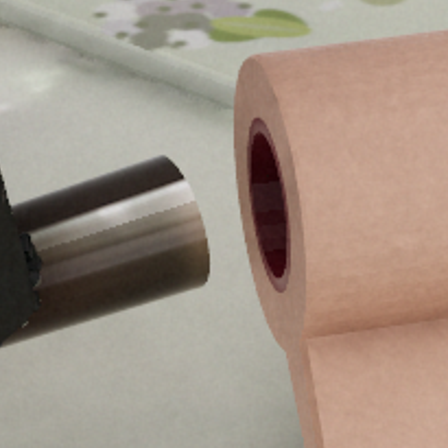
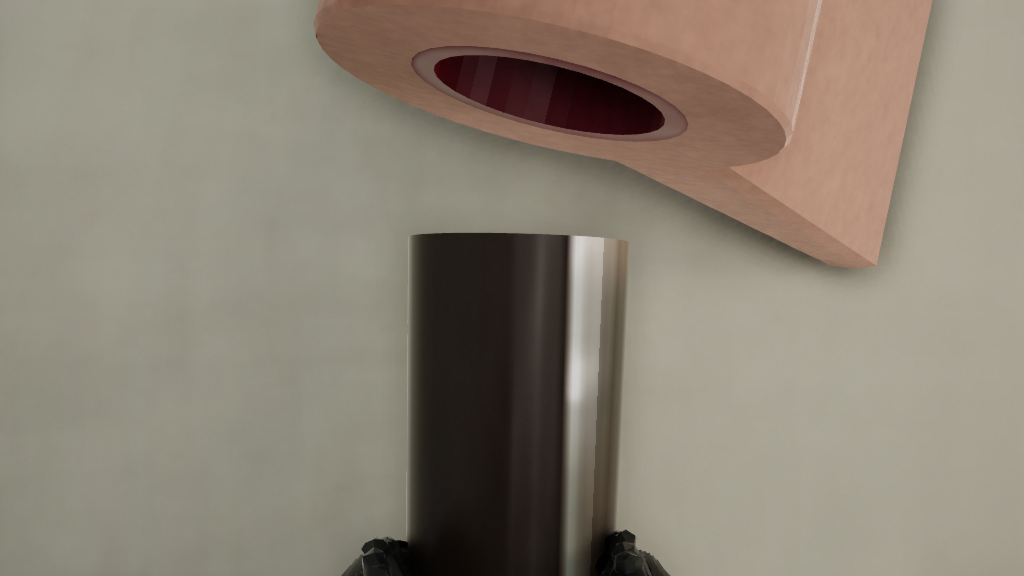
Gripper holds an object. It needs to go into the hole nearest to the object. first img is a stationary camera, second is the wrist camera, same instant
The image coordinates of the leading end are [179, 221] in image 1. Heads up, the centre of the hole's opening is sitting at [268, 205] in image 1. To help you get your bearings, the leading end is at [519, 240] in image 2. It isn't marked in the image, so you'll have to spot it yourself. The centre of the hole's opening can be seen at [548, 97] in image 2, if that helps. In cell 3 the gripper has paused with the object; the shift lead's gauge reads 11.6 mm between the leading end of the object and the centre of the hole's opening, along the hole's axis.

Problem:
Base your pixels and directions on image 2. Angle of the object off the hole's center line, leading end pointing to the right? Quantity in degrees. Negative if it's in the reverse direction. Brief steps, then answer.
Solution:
Leading end at [519, 240]
20 mm back along its center line: [512, 493]
If it were straight, that would be at [459, 488]
The difference has a component of 52.6 px to the right
At about 12.76 px/mm, that's 52.6 / 12.76 = 4.1 mm
Its back end leans asin(4.1 / 20) = 12° that way, so its leading end points to the left
So: -12
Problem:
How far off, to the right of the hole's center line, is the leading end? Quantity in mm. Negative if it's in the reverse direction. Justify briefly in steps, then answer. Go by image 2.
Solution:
Leading end at [519, 240], hole at [548, 97]
Gap along the axis ≈ 11.6 mm
Pushed straight in, it lands at [552, 99]
Its miss has a component of 4.1 px to the right
Scale that way ≈ 12.51 px/mm
Offset = 4.1 / 12.51 = 0.3 mm
So: +0.3
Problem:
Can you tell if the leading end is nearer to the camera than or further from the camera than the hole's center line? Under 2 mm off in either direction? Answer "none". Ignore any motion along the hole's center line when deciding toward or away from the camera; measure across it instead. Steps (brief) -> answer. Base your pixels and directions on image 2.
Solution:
Image 2: leading end at [519, 240], hole at [548, 97]
Image 1: leading end at [179, 221], hole at [268, 205]
Let g be the gap along the axis, d the offset away from image 2's camera, and s the offset to the right in image 2
s ≈ 0.3 mm
In image 2 it looks 11.4 mm out along the axis: 0.97 g + 0.24 d = 11.4
In image 1 it looks 0.5 mm across the axis (down is positive): 0.86 d + 0.5 s = 0.5
Solving: g = 11.7 mm, d = 0.4 mm
So: none
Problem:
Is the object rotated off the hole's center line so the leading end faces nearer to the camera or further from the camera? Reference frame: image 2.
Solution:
nearer
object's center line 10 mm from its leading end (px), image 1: [107, 244]
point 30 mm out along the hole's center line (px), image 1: [35, 237]
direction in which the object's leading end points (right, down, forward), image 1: [0.88, -0.29, 0.38]
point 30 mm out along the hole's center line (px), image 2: [460, 466]
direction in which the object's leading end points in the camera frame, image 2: [0.03, -1.00, 0.02]
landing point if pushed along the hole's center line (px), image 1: [269, 209]
